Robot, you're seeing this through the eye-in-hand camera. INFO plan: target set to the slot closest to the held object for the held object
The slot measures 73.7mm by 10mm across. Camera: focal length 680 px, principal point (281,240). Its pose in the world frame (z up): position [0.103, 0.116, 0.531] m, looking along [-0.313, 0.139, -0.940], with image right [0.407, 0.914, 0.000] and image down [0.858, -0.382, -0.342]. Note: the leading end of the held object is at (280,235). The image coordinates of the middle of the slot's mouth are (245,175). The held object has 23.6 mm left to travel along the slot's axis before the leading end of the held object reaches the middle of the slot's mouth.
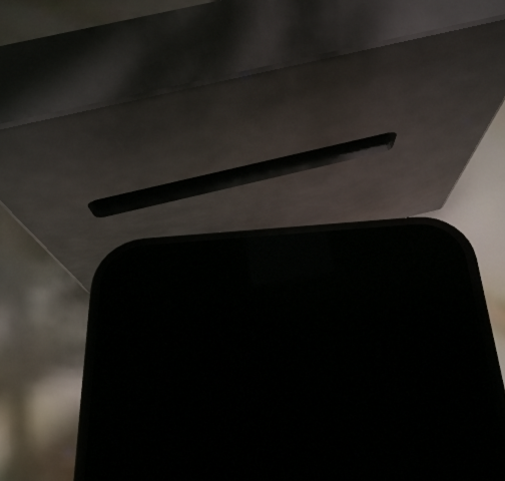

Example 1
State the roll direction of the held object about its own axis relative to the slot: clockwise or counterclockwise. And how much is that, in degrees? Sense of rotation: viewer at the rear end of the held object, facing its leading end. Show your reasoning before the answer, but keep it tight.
Across its leading end, its midline runs from (122,247) to (440,222)
Matched to the slot, that would run from (120,244) to (439,226)
So it's rolled about 2° counterclockwise
Answer: Counterclockwise, 2°
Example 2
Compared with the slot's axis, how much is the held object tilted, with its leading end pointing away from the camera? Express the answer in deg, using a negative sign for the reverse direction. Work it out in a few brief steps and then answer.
If it were straight, the held object would be seen about 70° from end-on
It's seen about 61° from end-on
Its rear end leans 70 - 61 = 9° towards the camera, so its leading end points away from the camera
Answer: 9
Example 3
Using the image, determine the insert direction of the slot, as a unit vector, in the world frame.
[-0.99, 0.17, 0.00]
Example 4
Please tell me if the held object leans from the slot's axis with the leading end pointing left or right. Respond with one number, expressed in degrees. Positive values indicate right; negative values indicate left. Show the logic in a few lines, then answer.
Leading end at (280,235)
30 mm back along its center line: (289,382)
If it were straight, that would be at (320,383)
The difference has a component of 30.4 px left
At about 5.54 px/mm, that's 30.4 / 5.54 = 5.5 mm
Its rear end leans asin(5.5 / 30) = 11° that way, so its leading end points right
Answer: 11
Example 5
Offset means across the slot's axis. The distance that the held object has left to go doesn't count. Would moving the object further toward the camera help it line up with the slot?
No
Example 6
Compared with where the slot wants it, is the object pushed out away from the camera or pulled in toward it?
Pulled in
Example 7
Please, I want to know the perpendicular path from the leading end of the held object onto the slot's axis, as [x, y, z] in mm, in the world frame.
[-0.4, -2.4, -19.1]
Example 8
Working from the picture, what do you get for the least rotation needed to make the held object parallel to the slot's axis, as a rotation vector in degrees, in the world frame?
[1, 9, 11]
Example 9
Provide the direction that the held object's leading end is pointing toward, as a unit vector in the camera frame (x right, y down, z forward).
[-0.05, -0.88, 0.48]
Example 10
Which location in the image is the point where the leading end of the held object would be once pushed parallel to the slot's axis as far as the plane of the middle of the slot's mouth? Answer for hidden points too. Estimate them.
(252,133)
